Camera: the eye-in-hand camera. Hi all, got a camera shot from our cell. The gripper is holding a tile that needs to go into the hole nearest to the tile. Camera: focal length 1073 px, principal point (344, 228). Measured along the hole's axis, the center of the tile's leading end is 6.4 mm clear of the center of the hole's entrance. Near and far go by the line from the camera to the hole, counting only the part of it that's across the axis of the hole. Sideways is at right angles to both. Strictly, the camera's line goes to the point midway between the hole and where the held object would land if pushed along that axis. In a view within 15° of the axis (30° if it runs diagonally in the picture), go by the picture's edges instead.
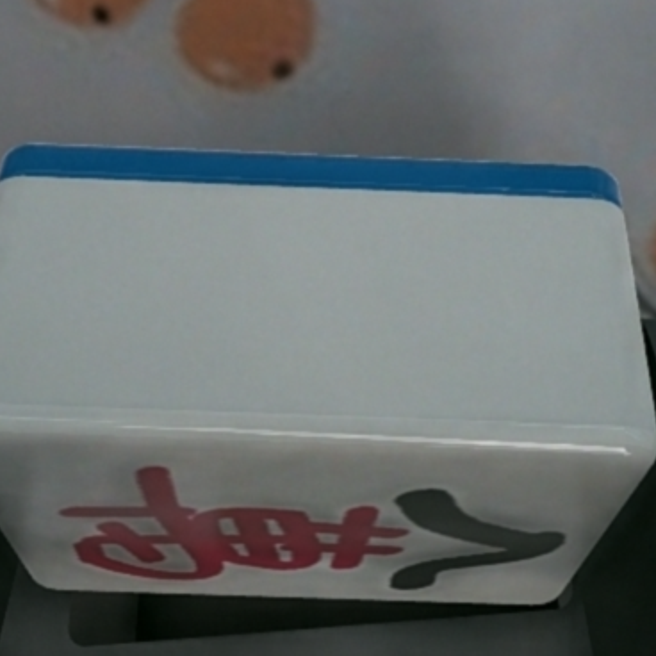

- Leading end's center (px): (302, 476)
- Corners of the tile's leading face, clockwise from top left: (78, 357), (534, 373), (556, 610), (35, 593)
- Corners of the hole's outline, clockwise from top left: (91, 411), (536, 367), (575, 607), (66, 648)
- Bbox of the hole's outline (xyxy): [66, 367, 575, 648]
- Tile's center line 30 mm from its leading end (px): (306, 299)
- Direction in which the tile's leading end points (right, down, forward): [-0.04, 0.57, 0.82]
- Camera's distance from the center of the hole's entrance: 10.2 cm
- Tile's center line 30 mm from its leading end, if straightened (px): (225, 294)
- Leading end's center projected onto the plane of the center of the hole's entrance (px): (314, 503)
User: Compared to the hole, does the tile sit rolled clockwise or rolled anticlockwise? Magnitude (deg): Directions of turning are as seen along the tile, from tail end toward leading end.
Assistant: Clockwise, 3 degrees
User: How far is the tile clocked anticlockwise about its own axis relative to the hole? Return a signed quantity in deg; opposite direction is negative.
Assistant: -3
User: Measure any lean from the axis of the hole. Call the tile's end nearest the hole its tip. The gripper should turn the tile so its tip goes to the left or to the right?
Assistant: So the tip goes to the right.
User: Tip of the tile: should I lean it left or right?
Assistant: Right.
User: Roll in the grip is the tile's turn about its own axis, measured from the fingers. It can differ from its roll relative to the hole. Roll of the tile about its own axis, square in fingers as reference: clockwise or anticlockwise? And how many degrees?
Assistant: Clockwise, 1 degree
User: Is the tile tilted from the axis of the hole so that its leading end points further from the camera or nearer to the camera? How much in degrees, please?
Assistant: Further, 5 degrees
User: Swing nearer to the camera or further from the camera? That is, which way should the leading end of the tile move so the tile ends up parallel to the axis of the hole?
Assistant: Nearer
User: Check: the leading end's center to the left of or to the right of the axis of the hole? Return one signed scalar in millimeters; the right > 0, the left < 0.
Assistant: 0.0
